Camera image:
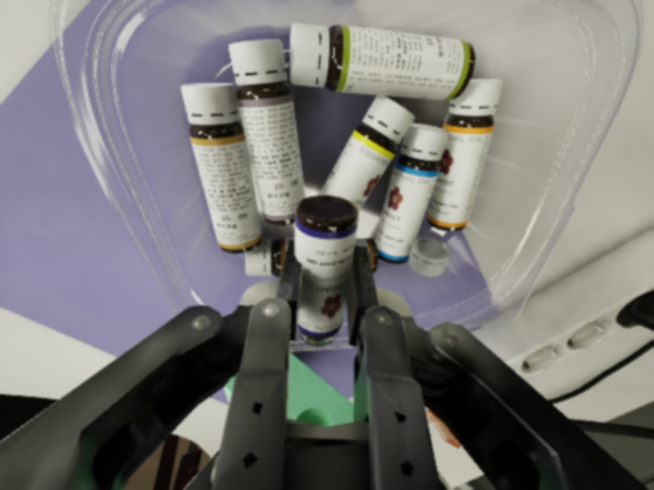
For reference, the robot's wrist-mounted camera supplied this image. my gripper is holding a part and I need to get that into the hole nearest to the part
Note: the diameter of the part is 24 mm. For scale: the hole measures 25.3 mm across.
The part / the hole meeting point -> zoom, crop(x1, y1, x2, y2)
crop(120, 90, 520, 490)
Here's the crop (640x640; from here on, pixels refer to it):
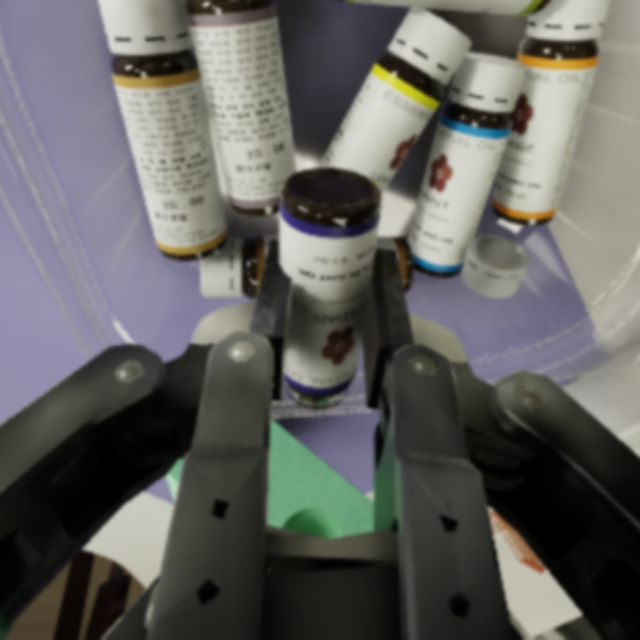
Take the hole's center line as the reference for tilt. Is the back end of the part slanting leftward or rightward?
It slants rightward.
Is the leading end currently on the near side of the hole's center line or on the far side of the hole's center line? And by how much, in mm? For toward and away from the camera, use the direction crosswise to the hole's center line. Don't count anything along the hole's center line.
far side, 12.5 mm
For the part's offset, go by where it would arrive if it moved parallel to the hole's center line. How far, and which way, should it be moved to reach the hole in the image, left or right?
4.2 mm left
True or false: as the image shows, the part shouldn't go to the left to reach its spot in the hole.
False
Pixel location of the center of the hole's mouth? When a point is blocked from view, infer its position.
[310, 542]
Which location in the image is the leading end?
[316, 385]
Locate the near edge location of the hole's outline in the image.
[311, 580]
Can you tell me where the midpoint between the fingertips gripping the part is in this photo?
[329, 273]
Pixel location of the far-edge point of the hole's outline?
[309, 508]
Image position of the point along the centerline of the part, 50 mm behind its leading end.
[326, 257]
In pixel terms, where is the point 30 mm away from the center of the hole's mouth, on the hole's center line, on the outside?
[308, 501]
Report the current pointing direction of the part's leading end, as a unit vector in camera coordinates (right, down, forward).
[-0.07, 0.83, 0.56]
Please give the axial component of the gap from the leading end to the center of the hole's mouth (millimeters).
75.3 mm
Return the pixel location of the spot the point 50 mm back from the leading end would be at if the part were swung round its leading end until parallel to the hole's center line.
[314, 255]
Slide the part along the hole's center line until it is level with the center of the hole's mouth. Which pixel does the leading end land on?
[319, 508]
